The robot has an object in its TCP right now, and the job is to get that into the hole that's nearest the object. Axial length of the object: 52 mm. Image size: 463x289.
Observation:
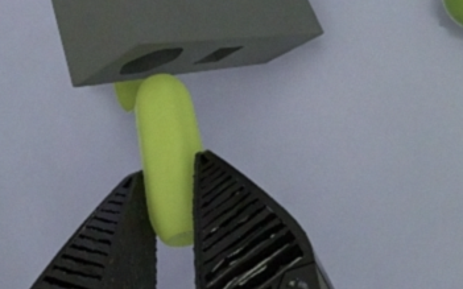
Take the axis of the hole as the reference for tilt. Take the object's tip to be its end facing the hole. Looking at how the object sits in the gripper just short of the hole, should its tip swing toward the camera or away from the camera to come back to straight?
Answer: Its tip should swing 22° toward the camera.
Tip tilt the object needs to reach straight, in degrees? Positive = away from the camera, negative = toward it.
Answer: -22°
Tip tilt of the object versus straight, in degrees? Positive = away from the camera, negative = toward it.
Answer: +22°
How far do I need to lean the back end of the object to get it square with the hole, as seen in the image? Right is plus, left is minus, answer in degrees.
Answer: 7°
